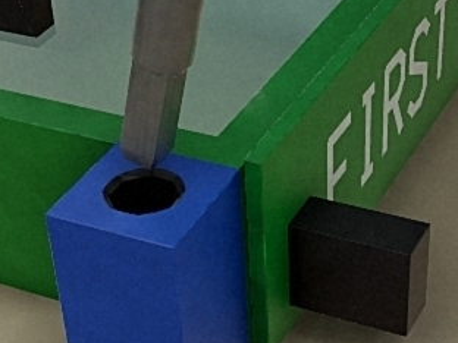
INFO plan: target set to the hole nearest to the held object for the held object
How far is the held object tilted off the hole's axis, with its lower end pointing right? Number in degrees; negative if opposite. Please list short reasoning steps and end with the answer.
Lower end at (144, 159)
30 mm back along its center line: (167, 16)
If it were straight, that would be at (129, 18)
The difference has a component of 38.6 px right
At about 5.56 px/mm, that's 38.6 / 5.56 = 6.9 mm
Its top leans asin(6.9 / 30) = 13° that way, so its lower end points left
So: -13

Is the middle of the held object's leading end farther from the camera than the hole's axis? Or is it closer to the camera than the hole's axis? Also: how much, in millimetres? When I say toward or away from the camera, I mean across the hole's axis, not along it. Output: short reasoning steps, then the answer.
Lower end at (144, 159), hole at (144, 190)
Gap along the axis ≈ 3.9 mm
Pushed straight in, it lands at (146, 176)
Its miss has a component of 14.1 px farther from the camera
Scale that way ≈ 2.85 px/mm
Offset = 14.1 / 2.85 = 4.9 mm
So: farther, 4.9 mm

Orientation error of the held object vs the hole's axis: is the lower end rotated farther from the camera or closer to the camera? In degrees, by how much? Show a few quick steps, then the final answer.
If it were straight, the held object would be seen about 58° from end-on
It's seen about 60° from end-on
Its top leans 60 - 58 = 2° farther from the camera, so its lower end points closer to the camera
So: closer, 2°

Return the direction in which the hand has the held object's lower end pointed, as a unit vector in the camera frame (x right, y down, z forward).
[-0.16, 0.80, 0.58]

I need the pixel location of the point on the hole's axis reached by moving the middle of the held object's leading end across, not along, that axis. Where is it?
(142, 173)
